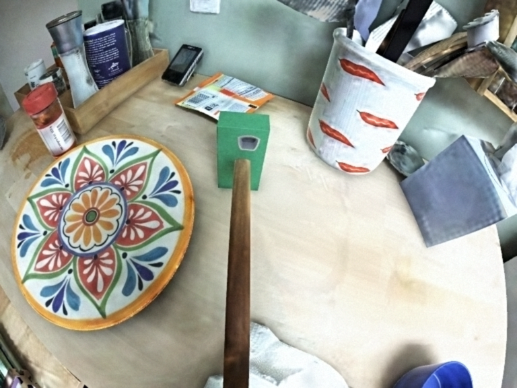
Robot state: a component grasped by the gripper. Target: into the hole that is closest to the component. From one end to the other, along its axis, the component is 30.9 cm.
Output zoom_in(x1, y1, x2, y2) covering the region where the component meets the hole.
zoom_in(190, 110, 290, 210)
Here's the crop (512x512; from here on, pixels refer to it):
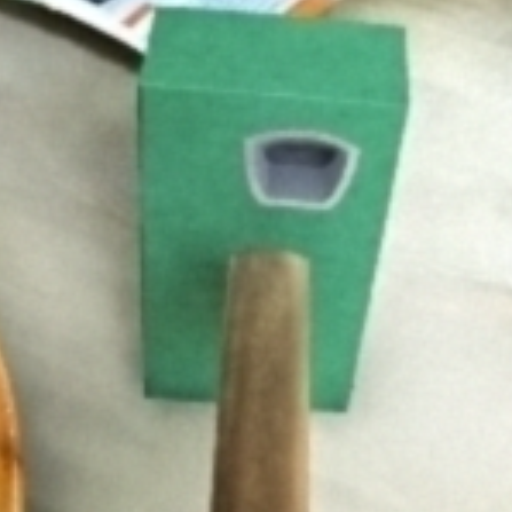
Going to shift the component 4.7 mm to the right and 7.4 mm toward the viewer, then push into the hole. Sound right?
Yes. It's already straight, so go ahead.
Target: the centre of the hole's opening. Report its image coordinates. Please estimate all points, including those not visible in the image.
(299, 169)
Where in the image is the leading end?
(268, 270)
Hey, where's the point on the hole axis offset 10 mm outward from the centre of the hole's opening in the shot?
(297, 205)
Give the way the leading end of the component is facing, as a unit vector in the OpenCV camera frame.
[-0.01, -0.82, 0.57]
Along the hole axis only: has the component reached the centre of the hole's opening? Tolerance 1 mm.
no
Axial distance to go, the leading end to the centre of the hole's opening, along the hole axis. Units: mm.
20.0 mm
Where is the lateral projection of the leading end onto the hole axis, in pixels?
(295, 244)
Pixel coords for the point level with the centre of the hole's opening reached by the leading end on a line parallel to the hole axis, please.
(273, 196)
